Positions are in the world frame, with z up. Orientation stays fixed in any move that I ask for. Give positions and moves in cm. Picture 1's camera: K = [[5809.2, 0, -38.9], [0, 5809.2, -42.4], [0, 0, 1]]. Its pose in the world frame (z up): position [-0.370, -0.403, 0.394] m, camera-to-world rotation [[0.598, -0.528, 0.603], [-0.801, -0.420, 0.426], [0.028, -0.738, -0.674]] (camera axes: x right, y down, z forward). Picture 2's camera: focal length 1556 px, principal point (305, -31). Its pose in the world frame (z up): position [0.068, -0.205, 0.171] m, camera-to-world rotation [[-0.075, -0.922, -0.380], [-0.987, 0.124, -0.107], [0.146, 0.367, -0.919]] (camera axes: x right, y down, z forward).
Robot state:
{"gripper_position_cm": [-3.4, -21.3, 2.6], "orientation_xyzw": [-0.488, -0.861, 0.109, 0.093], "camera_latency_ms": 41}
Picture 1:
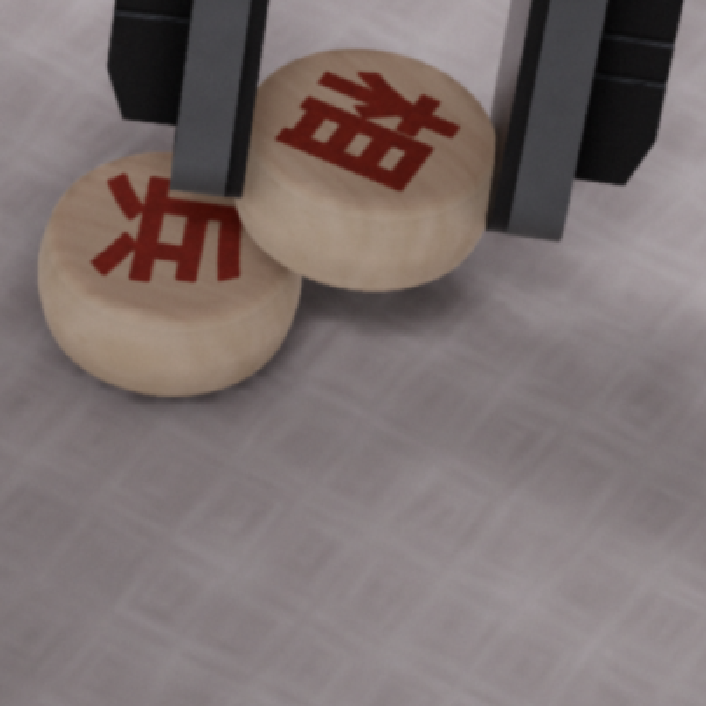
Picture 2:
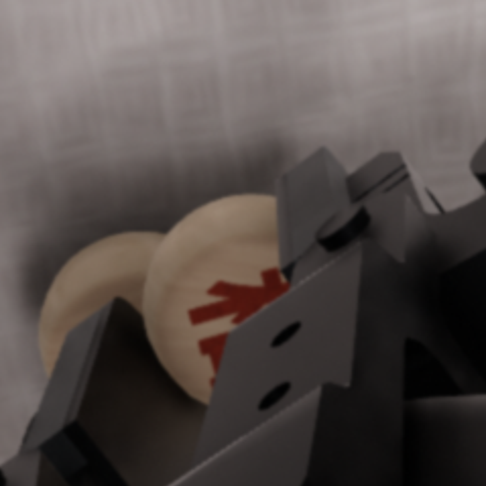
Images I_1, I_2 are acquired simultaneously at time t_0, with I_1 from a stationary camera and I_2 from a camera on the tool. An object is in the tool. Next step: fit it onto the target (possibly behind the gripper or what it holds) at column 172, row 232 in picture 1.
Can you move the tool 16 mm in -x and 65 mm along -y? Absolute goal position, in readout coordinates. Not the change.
[-5.0, -27.8, 2.6]
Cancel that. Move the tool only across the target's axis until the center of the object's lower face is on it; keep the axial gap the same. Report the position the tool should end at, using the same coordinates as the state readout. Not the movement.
[-4.5, -20.0, 2.6]
